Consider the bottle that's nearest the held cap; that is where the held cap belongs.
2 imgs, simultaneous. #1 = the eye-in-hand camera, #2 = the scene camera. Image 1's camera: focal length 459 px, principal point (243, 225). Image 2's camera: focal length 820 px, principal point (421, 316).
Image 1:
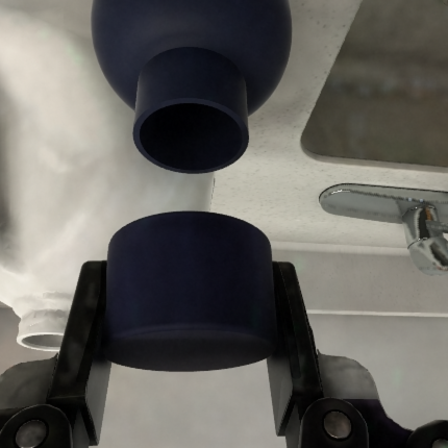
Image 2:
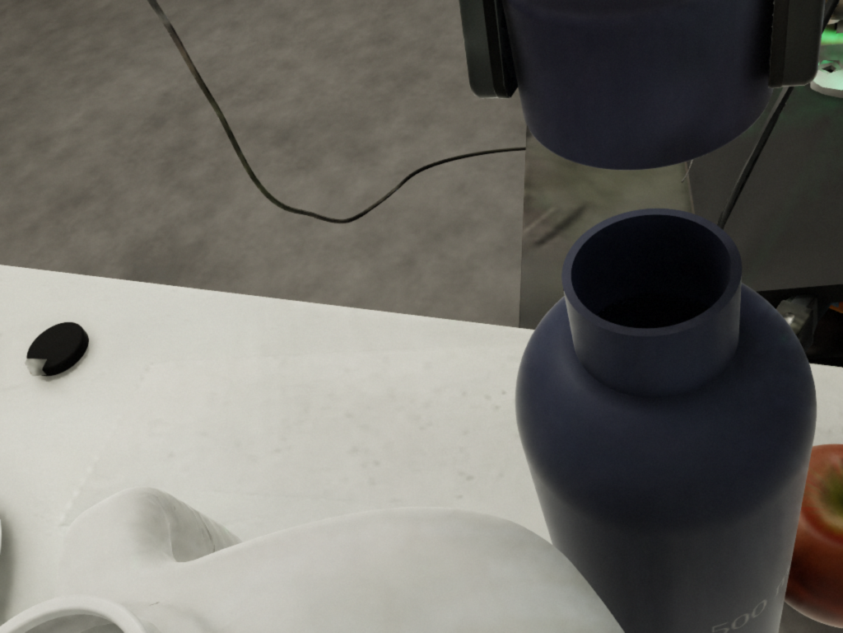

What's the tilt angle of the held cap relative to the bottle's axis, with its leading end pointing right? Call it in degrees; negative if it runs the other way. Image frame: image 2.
0
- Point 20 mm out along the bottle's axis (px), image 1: (190, 192)

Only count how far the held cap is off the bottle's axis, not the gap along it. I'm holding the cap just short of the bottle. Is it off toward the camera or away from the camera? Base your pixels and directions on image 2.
It's off away from the camera.
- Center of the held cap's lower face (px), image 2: (643, 93)
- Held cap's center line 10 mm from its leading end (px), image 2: (640, 43)
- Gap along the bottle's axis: 40.9 mm
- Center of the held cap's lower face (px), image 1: (191, 249)
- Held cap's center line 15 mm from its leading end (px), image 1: (190, 303)
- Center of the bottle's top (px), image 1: (191, 139)
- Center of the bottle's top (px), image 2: (649, 268)
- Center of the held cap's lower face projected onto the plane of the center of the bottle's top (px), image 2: (653, 254)

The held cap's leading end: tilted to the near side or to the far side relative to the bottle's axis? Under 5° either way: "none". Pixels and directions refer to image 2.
none

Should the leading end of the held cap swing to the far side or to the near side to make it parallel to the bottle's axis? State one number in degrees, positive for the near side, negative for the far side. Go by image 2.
0
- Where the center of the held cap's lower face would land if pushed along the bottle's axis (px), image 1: (193, 131)
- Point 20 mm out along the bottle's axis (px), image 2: (643, 197)
